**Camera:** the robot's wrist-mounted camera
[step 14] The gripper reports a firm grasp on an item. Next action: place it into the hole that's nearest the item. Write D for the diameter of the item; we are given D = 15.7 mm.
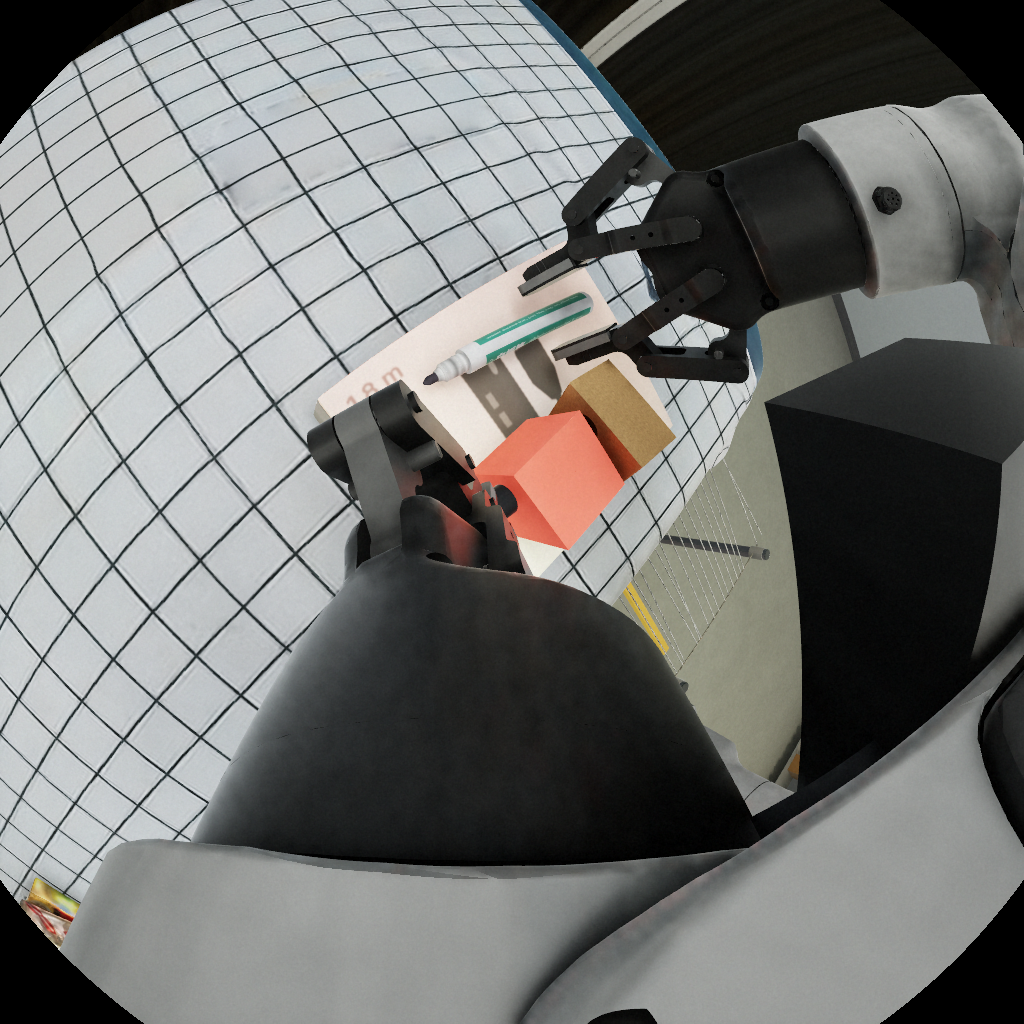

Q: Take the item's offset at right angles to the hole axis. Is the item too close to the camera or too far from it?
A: Too close
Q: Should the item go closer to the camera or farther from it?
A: Farther
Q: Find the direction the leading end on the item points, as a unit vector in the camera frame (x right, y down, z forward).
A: [0.69, -0.52, 0.51]
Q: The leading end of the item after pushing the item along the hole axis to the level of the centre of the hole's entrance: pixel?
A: [592, 434]
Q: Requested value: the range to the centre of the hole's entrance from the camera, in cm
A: 23.7 cm
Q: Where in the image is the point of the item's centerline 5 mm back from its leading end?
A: [498, 503]
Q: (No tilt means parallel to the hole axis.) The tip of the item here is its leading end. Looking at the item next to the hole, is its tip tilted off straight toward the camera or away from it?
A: Its tip is tilted off away from the camera.
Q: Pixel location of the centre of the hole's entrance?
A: [585, 427]
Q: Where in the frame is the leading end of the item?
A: [506, 498]
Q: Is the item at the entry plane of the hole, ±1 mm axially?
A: No
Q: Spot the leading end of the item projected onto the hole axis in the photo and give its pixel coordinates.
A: [498, 490]
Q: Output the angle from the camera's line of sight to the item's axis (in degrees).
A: 59
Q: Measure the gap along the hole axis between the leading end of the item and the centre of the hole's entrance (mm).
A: 62
